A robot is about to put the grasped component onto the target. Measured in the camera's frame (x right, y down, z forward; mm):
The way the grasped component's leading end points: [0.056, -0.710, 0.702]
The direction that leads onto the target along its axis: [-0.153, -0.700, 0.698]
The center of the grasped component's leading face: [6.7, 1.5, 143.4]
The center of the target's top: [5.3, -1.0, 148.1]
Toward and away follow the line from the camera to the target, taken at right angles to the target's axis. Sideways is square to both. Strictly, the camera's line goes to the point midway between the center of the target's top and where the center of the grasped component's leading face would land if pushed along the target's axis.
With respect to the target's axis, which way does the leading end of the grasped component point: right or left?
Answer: right
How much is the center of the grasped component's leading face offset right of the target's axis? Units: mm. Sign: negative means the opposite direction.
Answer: 0.9
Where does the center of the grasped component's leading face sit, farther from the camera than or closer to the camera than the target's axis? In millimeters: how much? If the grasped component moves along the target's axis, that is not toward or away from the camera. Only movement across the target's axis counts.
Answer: closer, 1.4 mm
